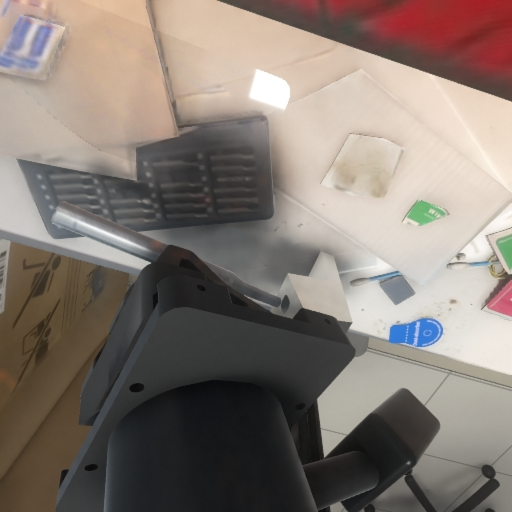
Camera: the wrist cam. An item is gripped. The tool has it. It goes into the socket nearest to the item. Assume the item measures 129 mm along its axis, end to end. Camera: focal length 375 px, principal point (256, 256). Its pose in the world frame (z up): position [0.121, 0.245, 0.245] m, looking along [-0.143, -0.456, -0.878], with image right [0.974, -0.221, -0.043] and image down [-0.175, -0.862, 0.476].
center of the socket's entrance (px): (285, 304)
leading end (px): (279, 303)
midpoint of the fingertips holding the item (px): (175, 258)
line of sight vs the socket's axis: 64°
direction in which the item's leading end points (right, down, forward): [0.87, 0.39, 0.31]
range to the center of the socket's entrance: 22.8 cm
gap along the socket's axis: 4 mm
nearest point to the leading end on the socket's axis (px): (278, 303)
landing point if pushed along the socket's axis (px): (286, 304)

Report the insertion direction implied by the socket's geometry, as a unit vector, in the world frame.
[0.82, -0.51, -0.26]

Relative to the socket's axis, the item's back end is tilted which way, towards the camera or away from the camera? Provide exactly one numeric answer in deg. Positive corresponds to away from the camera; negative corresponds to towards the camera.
+1

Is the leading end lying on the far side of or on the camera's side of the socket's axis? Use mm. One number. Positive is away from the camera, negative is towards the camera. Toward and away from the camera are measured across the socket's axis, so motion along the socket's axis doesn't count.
-2

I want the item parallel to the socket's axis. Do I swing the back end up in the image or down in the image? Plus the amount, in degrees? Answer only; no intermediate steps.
down, 13°

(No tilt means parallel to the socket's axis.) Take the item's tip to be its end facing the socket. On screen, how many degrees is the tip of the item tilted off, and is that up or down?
13°, down

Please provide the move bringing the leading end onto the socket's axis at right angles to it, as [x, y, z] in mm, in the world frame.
[-0.9, -0.8, -1.1]
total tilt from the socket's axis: 13°
